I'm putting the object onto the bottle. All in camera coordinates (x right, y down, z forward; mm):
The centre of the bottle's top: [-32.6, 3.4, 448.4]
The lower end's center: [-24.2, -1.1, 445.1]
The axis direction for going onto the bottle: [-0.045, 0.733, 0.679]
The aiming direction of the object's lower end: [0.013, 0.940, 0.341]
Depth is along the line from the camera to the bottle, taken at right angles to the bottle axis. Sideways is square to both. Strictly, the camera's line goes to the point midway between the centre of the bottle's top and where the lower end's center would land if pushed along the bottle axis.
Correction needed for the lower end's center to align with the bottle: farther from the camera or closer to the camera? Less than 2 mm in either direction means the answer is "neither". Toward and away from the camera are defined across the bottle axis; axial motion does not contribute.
neither
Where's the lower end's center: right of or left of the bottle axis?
right
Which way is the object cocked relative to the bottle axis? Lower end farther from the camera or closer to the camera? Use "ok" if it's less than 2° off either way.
closer
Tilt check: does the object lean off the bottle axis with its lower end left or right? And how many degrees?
2° right
